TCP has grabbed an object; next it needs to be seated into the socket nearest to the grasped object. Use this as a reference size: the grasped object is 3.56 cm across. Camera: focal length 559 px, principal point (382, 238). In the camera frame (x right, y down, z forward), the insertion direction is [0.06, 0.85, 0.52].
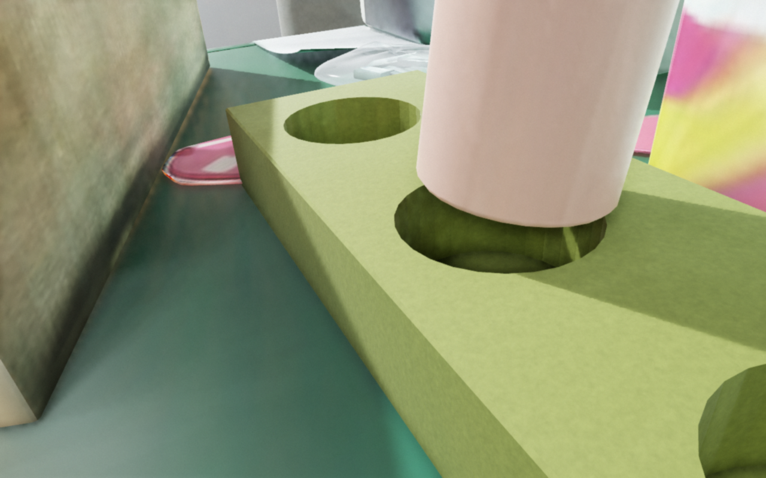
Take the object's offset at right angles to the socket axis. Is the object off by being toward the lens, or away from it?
Away from the lens, 1.8 mm.
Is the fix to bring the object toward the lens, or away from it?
Toward the lens, 1.8 mm.
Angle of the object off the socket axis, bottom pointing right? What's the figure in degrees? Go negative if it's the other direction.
-7.3
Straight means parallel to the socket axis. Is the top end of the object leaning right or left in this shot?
Right.
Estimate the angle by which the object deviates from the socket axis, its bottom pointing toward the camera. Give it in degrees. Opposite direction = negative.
+4.5
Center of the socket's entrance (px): (496, 214)
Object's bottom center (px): (513, 184)
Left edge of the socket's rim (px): (395, 210)
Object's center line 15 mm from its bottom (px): (530, 102)
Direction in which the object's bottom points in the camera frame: [-0.08, 0.88, 0.47]
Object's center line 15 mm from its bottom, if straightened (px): (518, 104)
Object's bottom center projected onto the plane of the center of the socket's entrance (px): (512, 210)
